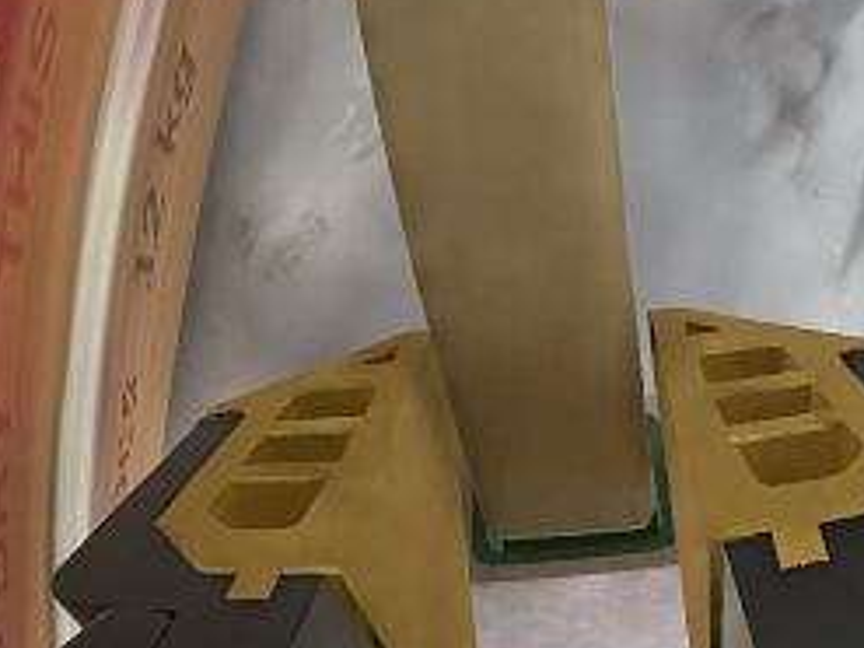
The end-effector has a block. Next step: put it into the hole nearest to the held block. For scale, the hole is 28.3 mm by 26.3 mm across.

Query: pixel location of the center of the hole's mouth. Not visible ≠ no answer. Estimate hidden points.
[571, 485]
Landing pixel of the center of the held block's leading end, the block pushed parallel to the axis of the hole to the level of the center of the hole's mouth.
[575, 502]
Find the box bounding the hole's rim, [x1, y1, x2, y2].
[486, 421, 664, 554]
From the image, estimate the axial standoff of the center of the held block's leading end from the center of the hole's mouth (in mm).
5.1 mm
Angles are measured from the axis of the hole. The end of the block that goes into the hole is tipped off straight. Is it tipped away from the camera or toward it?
toward
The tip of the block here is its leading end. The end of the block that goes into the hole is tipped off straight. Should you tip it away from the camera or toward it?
away
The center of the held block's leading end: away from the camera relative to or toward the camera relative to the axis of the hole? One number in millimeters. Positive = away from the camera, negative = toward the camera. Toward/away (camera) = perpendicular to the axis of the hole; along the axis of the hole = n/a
-3.9
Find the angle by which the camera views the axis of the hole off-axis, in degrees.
40°
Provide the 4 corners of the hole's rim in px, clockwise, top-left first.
[490, 436], [646, 421], [664, 537], [486, 554]
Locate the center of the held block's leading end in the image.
[571, 483]
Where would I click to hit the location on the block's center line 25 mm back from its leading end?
[549, 370]
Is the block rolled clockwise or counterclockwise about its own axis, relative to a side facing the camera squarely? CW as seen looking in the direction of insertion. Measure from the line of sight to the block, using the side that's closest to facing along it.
clockwise
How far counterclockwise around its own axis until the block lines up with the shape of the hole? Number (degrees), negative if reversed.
+2
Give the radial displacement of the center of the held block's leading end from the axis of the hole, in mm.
3.9 mm
